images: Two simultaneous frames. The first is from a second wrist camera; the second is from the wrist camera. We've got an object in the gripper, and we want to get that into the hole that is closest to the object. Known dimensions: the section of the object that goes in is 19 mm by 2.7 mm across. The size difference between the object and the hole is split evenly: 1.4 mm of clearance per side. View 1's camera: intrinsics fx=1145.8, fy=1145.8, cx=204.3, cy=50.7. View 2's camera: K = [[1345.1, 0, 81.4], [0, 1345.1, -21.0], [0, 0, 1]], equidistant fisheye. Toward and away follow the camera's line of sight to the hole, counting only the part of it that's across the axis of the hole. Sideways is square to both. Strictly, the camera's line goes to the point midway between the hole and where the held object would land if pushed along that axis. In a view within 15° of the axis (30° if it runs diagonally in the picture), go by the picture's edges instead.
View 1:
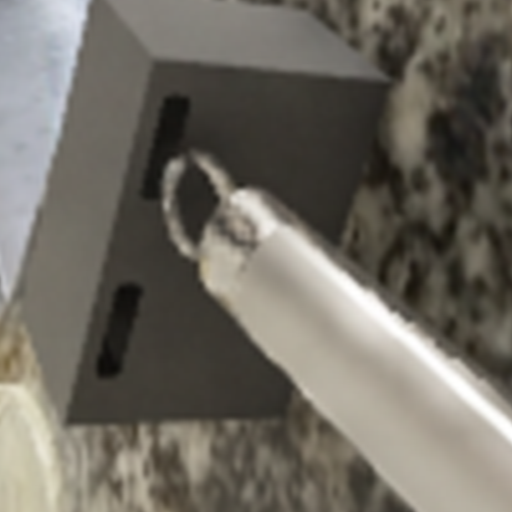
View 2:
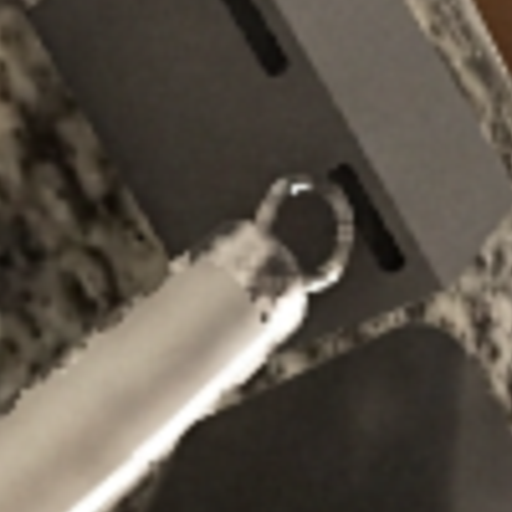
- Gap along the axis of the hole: 0 mm
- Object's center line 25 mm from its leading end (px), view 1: [236, 240]
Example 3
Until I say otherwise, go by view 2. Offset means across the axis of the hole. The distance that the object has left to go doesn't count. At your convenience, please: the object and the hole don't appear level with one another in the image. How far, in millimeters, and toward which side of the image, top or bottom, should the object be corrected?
Toward the bottom, 6 mm
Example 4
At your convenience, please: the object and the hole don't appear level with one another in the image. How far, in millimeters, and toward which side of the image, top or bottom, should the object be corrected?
Toward the bottom, 6 mm
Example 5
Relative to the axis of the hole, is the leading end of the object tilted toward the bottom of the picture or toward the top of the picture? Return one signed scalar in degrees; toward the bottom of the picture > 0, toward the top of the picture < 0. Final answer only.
0
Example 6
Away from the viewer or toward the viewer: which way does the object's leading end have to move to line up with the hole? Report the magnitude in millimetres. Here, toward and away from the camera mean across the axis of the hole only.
0 mm
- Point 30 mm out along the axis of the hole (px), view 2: [285, 299]
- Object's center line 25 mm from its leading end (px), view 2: [262, 271]
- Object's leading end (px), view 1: [167, 175]
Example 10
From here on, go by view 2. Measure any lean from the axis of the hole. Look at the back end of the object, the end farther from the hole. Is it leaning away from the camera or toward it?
Away
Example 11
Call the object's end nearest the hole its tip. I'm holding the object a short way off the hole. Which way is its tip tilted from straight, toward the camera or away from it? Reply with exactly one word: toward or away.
toward
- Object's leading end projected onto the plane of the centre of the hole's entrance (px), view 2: [343, 195]
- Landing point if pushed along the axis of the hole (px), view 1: [166, 175]
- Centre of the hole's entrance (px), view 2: [366, 219]
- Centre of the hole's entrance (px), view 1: [165, 148]
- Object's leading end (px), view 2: [343, 196]
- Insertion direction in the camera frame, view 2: [0.58, -0.27, 0.77]
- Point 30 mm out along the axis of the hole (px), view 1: [225, 232]
